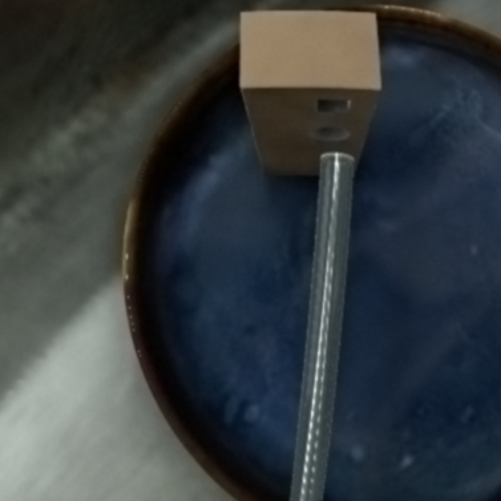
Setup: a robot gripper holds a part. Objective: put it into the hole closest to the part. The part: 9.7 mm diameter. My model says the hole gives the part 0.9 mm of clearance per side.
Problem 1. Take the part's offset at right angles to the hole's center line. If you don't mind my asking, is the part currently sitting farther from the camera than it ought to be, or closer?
farther

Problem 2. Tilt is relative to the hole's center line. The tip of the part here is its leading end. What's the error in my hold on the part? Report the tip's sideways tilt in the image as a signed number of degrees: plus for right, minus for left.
4°

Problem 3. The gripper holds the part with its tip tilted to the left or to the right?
The tip is tilted to the right.

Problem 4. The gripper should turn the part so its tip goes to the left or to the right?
So the tip goes to the left.

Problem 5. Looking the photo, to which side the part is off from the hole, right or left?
Right
